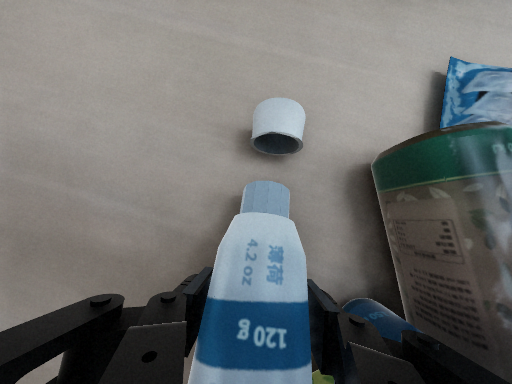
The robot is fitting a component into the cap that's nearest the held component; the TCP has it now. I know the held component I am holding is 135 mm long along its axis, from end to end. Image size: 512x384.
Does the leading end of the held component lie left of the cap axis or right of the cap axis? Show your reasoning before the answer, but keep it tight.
Leading end at [266, 192], cap at [275, 145]
Gap along the axis ≈ 36.8 mm
Pushed straight in, it lands at [272, 143]
Its miss has a component of 4.1 px left
Scale that way ≈ 1.34 px/mm
Offset = 4.1 / 1.34 = 3.1 mm
Answer: Left

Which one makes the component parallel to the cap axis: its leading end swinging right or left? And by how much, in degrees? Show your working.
Leading end at [266, 192]
50 mm back along its center line: [259, 269]
If it were straight, that would be at [258, 266]
The difference has a component of 1.7 px right
At about 1.63 px/mm, that's 1.7 / 1.63 = 1.0 mm
Its rear end leans asin(1.0 / 50) = 1° that way, so its leading end points left
Answer: Right, 1°

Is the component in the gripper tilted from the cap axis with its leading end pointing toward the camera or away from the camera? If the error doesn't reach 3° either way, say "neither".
Away
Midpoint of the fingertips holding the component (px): [256, 292]
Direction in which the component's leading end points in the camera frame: [0.11, -0.88, 0.46]
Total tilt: 19°
